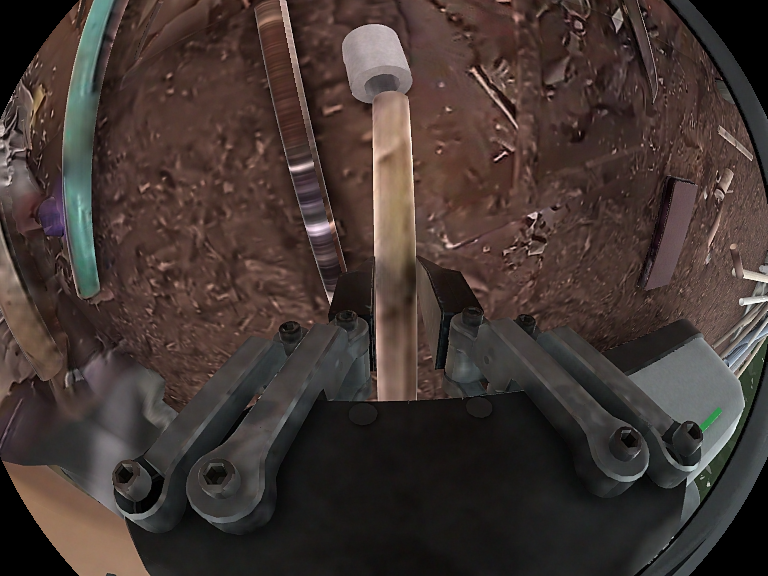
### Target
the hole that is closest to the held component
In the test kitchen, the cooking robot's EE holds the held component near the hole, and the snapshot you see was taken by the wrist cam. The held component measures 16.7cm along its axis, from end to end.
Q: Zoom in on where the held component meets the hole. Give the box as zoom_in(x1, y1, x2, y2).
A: zoom_in(290, 30, 480, 220)
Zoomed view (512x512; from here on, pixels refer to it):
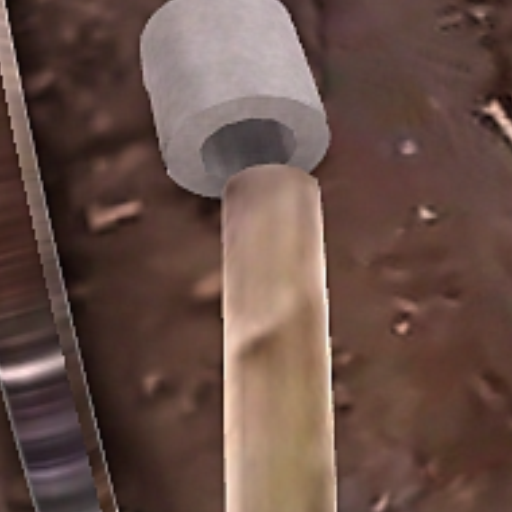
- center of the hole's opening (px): (248, 150)
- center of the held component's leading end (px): (271, 191)
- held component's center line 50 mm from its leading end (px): (279, 431)
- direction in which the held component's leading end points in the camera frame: [-0.02, -1.00, -0.02]
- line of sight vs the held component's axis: 54°
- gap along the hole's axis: 11.3 mm
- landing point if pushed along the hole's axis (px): (259, 149)
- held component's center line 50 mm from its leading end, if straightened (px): (330, 424)
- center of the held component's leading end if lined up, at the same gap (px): (259, 192)
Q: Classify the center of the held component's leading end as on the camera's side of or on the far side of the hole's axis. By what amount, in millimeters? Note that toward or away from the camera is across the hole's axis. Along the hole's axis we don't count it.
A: far side, 0.6 mm
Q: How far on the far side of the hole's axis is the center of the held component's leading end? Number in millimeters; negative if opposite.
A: 0.6
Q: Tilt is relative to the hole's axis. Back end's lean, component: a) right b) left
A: b
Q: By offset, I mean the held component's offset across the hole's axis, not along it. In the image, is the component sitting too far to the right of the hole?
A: Yes
